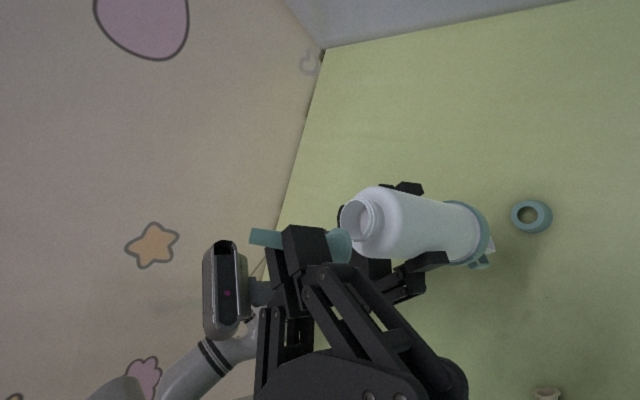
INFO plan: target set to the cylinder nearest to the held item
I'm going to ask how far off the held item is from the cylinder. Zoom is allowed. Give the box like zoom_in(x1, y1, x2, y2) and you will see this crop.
zoom_in(210, 170, 440, 400)
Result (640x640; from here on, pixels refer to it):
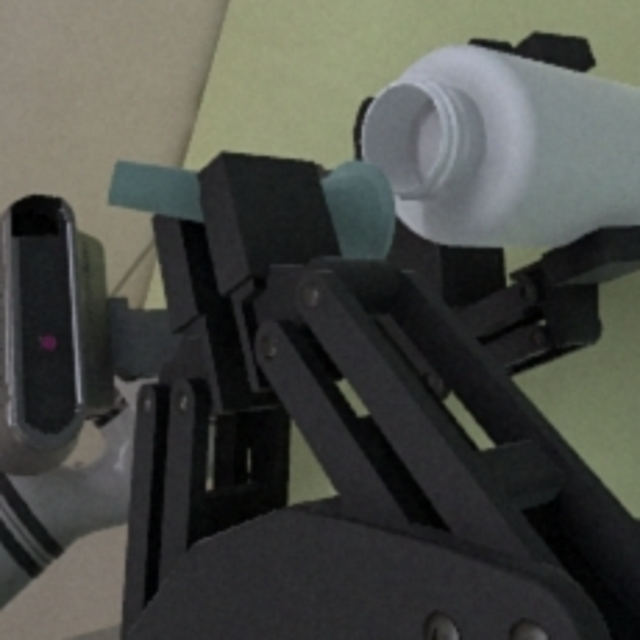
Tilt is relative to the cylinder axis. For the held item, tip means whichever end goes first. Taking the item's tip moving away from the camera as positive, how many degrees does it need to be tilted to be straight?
3.5°
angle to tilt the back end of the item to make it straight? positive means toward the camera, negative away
+3.5°
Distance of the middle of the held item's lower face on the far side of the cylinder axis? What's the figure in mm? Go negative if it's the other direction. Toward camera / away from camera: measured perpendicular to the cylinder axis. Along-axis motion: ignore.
-6.9
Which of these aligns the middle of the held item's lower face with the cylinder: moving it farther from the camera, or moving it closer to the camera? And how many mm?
farther, 6.9 mm
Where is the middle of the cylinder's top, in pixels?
[400, 136]
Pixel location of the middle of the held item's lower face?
[353, 221]
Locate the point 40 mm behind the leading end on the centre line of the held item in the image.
[152, 188]
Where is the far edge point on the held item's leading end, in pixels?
[316, 214]
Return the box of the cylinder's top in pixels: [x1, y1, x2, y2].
[358, 77, 446, 196]
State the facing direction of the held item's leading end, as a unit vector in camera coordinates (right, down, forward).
[0.79, 0.22, 0.58]
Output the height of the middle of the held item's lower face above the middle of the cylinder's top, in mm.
17.0 mm
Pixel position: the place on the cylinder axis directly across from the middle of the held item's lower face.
[337, 126]
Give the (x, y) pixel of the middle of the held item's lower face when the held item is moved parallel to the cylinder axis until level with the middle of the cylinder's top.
[417, 225]
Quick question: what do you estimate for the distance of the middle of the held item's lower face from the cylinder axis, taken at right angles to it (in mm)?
18.1 mm
